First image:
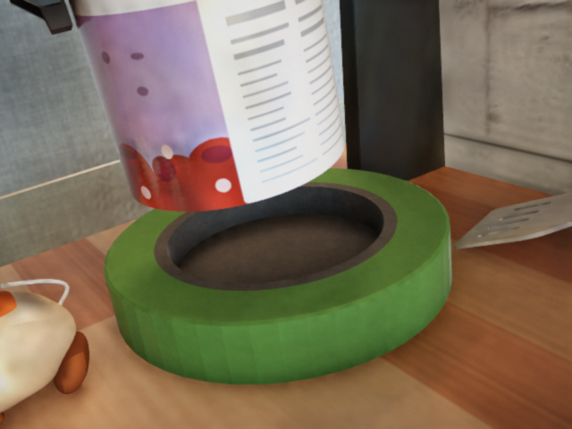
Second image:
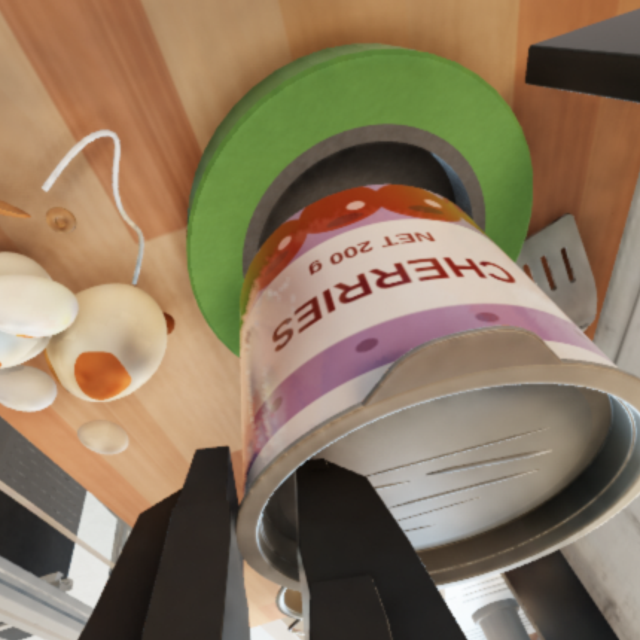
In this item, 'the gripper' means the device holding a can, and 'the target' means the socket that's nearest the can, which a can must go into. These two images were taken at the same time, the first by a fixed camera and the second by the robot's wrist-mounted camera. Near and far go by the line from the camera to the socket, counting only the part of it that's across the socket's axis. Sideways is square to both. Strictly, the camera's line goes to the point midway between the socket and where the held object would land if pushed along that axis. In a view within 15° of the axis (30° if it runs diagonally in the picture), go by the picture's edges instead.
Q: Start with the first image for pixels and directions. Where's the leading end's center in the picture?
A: (236, 160)
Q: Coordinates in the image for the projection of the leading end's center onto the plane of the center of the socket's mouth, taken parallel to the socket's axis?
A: (249, 234)
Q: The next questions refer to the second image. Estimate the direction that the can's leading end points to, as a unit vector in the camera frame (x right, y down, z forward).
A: [-0.12, -0.65, 0.75]
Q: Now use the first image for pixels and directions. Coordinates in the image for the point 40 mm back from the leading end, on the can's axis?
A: (202, 19)
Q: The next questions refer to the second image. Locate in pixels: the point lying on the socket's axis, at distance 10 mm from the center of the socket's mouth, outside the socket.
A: (378, 277)
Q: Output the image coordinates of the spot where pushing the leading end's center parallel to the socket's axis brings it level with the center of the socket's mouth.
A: (340, 264)
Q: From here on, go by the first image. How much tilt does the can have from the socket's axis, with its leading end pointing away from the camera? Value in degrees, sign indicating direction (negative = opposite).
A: 3
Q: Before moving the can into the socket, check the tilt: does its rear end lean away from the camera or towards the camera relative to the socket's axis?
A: Towards
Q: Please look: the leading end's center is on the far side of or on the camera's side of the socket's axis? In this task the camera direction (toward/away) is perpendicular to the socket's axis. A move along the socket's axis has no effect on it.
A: Camera's side
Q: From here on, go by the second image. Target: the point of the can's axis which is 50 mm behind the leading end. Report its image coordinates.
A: (437, 491)
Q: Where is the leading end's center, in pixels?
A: (365, 309)
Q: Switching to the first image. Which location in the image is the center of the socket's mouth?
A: (274, 227)
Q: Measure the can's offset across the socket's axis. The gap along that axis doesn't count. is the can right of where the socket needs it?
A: no
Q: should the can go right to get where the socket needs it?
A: yes
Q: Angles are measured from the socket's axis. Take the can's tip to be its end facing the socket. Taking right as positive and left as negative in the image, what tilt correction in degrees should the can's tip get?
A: -4°
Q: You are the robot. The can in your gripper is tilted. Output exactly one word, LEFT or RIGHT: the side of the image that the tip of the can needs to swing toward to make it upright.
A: LEFT
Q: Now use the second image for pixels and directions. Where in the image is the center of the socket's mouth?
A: (367, 261)
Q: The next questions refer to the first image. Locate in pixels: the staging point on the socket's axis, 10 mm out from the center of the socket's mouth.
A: (270, 197)
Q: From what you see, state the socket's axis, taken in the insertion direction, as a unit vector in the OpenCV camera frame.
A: [0.13, 0.91, 0.40]
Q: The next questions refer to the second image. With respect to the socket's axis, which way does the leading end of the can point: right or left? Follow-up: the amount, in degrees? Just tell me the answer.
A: Right, 4°
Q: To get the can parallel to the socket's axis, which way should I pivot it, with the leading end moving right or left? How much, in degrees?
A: Left, 4°
